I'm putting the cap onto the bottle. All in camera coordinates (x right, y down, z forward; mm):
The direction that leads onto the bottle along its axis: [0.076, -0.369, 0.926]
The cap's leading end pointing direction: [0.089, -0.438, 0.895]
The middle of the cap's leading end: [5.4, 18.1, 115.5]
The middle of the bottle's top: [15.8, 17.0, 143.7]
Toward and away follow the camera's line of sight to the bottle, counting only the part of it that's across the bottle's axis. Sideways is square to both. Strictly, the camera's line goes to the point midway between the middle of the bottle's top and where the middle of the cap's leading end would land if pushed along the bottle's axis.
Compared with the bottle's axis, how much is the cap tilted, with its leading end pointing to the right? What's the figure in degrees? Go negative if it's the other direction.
1
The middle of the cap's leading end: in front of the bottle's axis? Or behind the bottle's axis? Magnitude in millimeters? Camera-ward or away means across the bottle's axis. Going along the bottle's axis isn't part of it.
10 mm in front
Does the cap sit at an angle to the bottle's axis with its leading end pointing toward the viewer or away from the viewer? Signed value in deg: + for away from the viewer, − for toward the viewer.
-4
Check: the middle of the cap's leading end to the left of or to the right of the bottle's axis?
left
